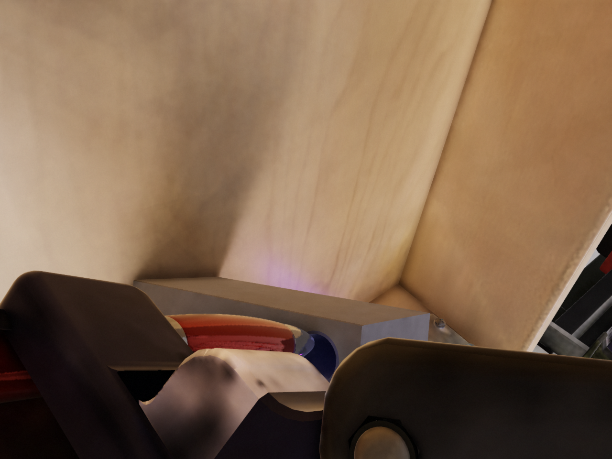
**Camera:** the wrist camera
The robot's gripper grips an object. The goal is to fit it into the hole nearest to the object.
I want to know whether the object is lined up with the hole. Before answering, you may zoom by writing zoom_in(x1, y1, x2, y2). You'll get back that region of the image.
zoom_in(220, 270, 390, 440)
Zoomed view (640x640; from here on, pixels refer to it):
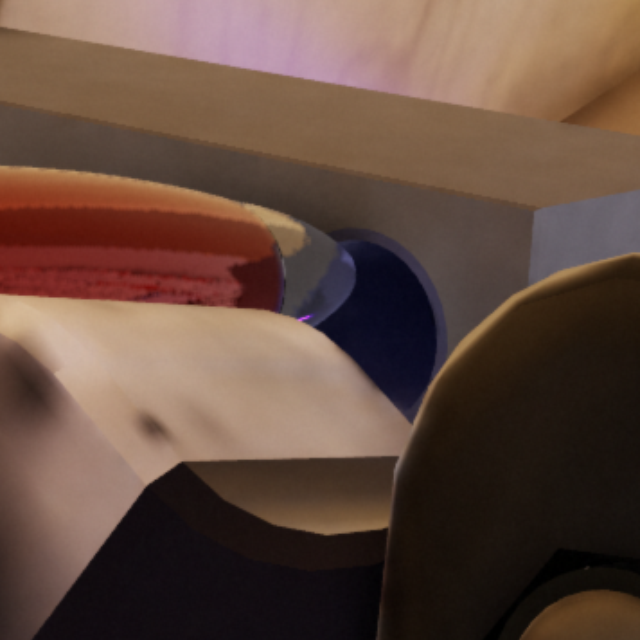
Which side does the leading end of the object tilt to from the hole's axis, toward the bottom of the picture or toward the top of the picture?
down
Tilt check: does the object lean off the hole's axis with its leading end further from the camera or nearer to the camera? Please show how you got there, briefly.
Leading end at (333, 274)
30 mm back along its center line: (71, 290)
If it were straight, that would be at (23, 337)
The difference has a component of 51.9 px nearer to the camera
At about 13.22 px/mm, that's 51.9 / 13.22 = 3.9 mm
Its back end leans asin(3.9 / 30) = 7° that way, so its leading end points further from the camera
So: further
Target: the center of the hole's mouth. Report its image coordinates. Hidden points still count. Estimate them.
(360, 331)
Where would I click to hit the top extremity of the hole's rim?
(340, 240)
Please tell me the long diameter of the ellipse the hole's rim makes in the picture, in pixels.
185
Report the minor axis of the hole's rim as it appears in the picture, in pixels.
146
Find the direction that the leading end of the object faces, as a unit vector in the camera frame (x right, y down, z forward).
[0.49, 0.14, 0.86]
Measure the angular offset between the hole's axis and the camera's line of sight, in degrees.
36
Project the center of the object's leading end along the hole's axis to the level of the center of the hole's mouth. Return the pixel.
(350, 270)
